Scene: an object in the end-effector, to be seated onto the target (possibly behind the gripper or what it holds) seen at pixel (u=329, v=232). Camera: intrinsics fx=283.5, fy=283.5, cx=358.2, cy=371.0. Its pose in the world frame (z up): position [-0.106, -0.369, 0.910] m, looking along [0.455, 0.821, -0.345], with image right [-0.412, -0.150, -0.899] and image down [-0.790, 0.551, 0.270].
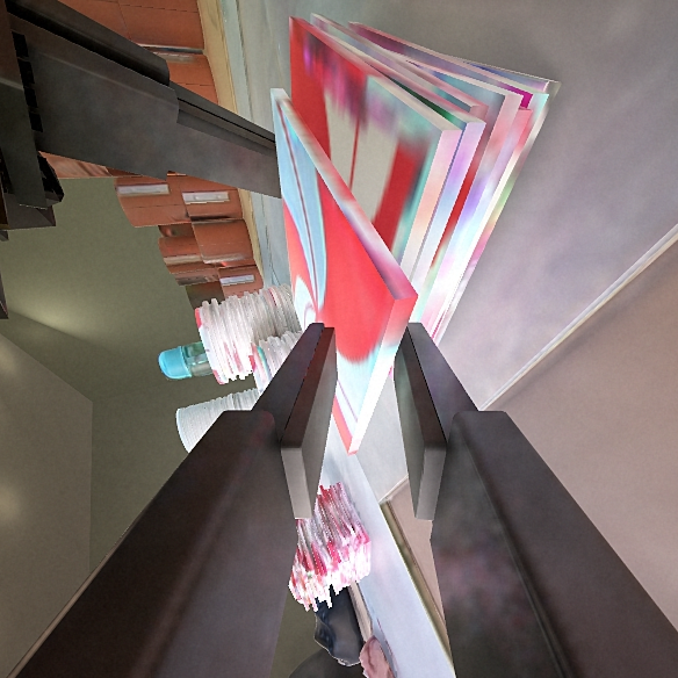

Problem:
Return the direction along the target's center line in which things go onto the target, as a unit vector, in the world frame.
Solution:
[0.00, 0.00, -1.00]
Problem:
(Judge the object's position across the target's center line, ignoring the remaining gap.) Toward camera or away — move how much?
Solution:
9.7 mm away from the camera.
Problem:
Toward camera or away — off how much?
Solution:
9.7 mm toward the camera.
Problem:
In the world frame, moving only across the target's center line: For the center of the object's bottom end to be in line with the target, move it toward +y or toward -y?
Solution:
-y
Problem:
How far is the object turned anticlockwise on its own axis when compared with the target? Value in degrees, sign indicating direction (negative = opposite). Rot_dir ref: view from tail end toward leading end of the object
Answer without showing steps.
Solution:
-1
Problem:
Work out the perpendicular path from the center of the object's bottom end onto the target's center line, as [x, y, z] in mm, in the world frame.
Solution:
[24.0, -14.4, 0.0]
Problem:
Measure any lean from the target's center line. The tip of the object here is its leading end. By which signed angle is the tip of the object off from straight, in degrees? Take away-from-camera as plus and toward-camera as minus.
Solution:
-4°
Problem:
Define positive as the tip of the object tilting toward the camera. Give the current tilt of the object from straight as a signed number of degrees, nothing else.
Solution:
4
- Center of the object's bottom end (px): (326, 302)
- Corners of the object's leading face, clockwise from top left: (283, 88), (418, 295), (356, 453), (300, 303)
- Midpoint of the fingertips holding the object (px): (365, 352)
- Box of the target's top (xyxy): [286, 12, 445, 392]
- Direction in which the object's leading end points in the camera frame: [0.93, -0.25, 0.28]
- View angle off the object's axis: 77 degrees
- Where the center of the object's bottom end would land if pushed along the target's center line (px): (348, 297)
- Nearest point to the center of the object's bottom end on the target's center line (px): (306, 234)
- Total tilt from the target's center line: 4 degrees
